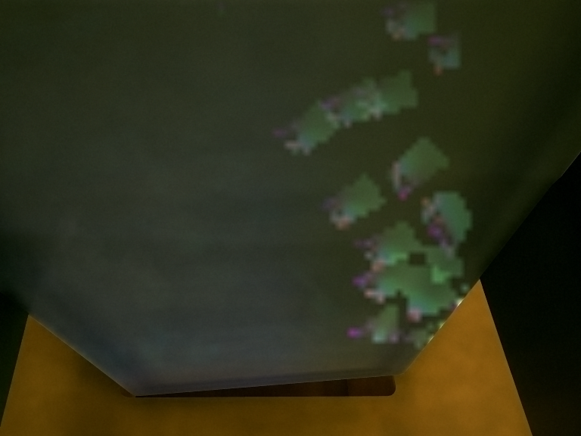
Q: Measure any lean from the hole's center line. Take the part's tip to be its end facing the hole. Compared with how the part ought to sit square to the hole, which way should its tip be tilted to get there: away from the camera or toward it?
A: Toward it

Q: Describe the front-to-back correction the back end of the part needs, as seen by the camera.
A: Leaning away from the camera

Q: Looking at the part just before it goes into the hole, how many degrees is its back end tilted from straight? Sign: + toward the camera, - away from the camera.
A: +16°

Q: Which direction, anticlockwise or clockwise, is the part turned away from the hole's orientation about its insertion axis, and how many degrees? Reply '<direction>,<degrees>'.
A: anticlockwise,2

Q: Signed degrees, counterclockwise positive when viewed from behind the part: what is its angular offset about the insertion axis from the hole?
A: +2

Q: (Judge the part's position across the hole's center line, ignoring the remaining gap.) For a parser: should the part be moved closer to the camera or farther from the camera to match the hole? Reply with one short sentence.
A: It should be moved farther from the camera.

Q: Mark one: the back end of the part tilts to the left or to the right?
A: left

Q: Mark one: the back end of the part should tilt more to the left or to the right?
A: right

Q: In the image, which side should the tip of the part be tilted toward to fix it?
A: Left
